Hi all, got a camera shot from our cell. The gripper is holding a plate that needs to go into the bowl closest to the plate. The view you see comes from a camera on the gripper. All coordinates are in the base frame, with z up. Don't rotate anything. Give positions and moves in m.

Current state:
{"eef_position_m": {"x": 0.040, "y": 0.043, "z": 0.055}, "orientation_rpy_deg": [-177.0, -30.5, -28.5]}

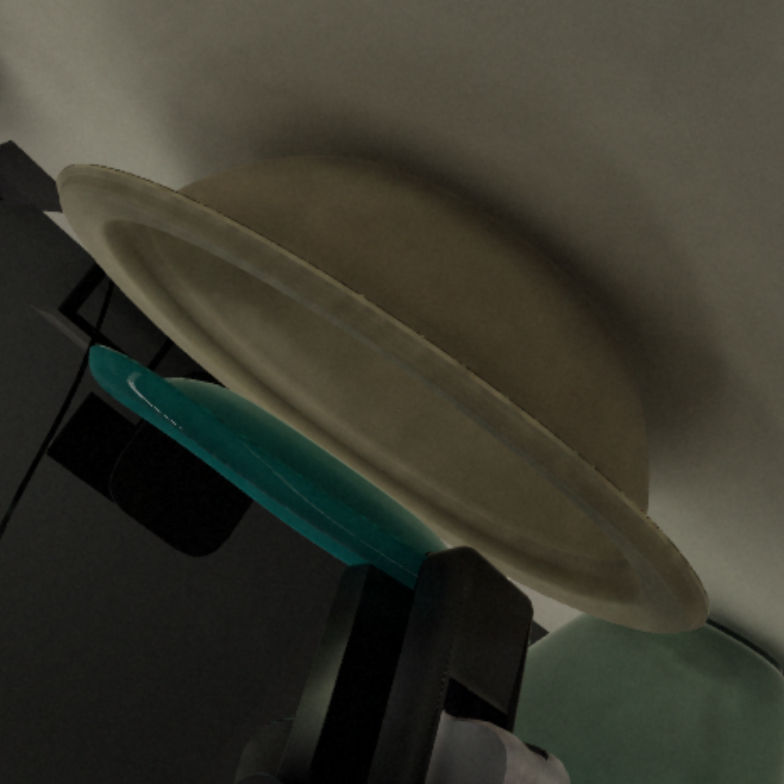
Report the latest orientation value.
[-177.0, -30.5, -28.5]
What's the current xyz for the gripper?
{"x": 0.040, "y": 0.043, "z": 0.055}
